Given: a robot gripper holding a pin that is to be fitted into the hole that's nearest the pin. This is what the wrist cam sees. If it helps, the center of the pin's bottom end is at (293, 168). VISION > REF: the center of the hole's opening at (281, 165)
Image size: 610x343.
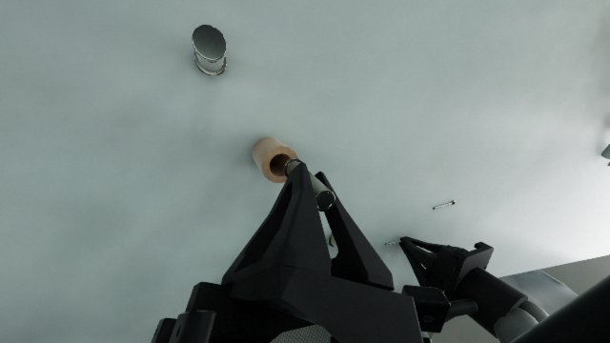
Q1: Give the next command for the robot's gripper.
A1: Tilt the pin's back end 4° right, pivoting on its leading end. Shift the pin 6.8 mm left. Then slide it straight in.
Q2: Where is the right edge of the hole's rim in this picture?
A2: (292, 164)
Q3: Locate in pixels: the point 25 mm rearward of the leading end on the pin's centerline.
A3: (303, 178)
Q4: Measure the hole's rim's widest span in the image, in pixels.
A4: 24
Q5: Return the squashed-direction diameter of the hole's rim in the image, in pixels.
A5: 22
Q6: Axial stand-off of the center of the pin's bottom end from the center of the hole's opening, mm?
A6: 12.8 mm
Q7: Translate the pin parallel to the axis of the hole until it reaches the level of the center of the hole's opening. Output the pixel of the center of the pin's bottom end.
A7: (288, 164)
